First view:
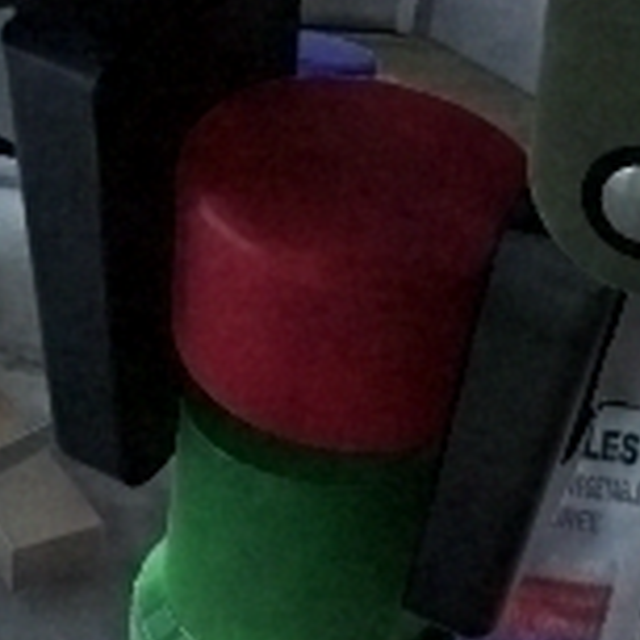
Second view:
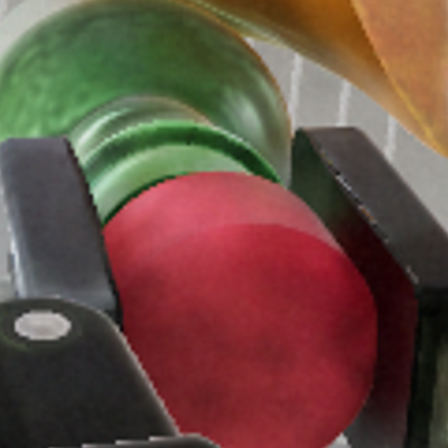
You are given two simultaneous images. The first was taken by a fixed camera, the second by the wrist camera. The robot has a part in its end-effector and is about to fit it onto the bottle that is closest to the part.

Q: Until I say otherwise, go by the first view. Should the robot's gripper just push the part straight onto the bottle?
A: No. Tilt the part's back end 14 degrees away from the viewer, pivoting on its leading end. Then guide it straight on.
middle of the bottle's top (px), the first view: [334, 399]
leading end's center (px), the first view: [351, 327]
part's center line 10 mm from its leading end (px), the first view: [372, 217]
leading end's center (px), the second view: [207, 293]
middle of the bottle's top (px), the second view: [196, 282]
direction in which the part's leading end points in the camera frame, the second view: [-0.07, -0.28, 0.96]
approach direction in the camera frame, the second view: [0.05, -0.07, 1.00]
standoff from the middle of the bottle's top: 6.2 mm
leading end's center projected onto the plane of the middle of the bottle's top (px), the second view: [199, 279]
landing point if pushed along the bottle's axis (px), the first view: [340, 399]

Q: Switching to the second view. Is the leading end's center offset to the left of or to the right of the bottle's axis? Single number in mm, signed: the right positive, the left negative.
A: +0.3
